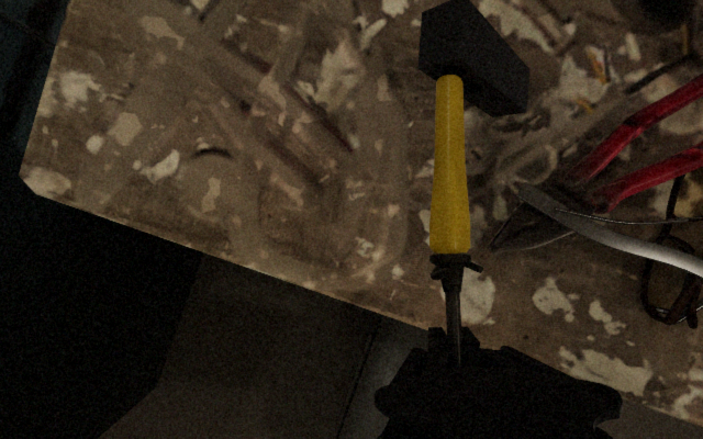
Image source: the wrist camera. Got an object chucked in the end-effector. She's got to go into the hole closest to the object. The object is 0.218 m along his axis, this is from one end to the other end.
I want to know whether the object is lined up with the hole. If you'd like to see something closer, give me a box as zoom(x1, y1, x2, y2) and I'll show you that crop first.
zoom(340, 30, 510, 200)
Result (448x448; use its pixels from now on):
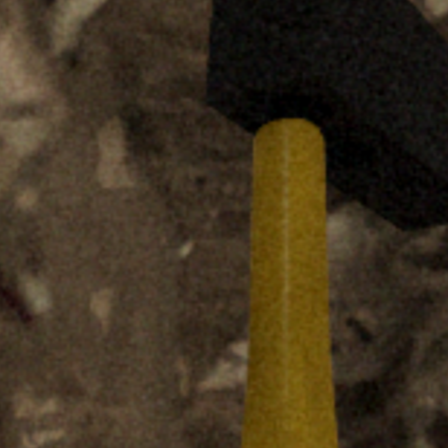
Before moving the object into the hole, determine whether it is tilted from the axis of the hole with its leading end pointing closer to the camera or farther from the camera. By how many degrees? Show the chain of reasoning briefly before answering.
If it were straight, the object would be seen about 68° from end-on
It's seen about 66° from end-on
Its rear end leans 68 - 66 = 2° closer to the camera, so its leading end points farther from the camera
=> 2° farther
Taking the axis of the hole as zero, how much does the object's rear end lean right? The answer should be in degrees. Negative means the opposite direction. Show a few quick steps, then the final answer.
Leading end at (288, 132)
50 mm back along its center line: (290, 369)
If it were straight, that would be at (270, 371)
The difference has a component of 20.3 px right
At about 5.02 px/mm, that's 20.3 / 5.02 = 4.0 mm
Its rear end leans asin(4.0 / 50) = 5° that way, so its leading end points left
=> +5
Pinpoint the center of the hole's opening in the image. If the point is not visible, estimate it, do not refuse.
(290, 111)
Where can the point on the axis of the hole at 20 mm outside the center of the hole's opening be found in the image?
(282, 208)
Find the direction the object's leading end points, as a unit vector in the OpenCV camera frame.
[0.00, -1.00, 0.05]
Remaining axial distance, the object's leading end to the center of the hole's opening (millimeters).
4.1 mm
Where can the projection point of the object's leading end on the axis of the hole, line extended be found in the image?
(288, 131)
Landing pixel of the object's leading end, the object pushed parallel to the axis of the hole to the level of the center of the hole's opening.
(290, 112)
